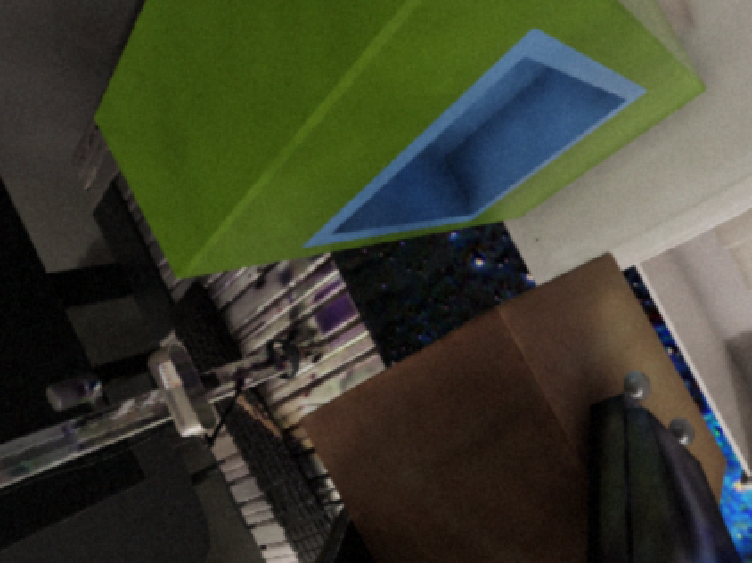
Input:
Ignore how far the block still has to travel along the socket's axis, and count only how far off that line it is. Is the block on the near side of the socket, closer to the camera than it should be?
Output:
Yes

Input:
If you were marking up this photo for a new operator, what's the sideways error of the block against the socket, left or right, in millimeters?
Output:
Left, 23.3 mm

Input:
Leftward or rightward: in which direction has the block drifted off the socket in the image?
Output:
Leftward
